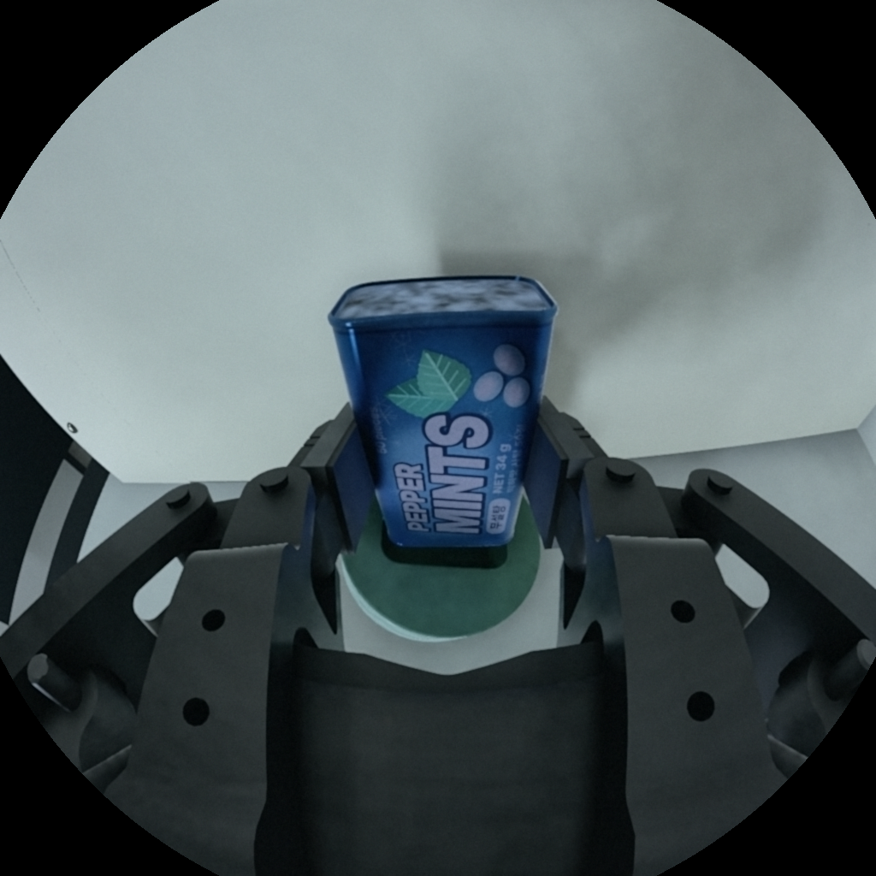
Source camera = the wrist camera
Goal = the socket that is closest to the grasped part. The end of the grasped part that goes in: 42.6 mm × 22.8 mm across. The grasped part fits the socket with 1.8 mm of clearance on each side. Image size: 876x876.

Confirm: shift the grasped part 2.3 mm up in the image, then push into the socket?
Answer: No. That move goes the wrong way. Swing the grasped part's rear end 14° right and 9° down in the image, pivoting on its leading end. Move the grasped part 2.3 mm down in the image. Then guide it straight in.

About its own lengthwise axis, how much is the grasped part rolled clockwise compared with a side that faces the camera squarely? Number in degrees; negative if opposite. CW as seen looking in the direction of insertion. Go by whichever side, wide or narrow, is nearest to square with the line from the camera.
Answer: 0

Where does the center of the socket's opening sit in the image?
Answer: (446, 531)

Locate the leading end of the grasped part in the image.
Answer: (450, 518)

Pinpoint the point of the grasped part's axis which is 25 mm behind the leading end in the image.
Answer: (450, 471)

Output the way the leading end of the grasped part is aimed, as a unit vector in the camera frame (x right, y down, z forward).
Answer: [0.03, 0.72, 0.69]

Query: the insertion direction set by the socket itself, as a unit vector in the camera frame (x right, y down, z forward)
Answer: [-0.22, 0.59, 0.78]

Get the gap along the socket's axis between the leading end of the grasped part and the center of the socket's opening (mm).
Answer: 6.8

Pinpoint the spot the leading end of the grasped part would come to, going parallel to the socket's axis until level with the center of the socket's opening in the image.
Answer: (445, 525)
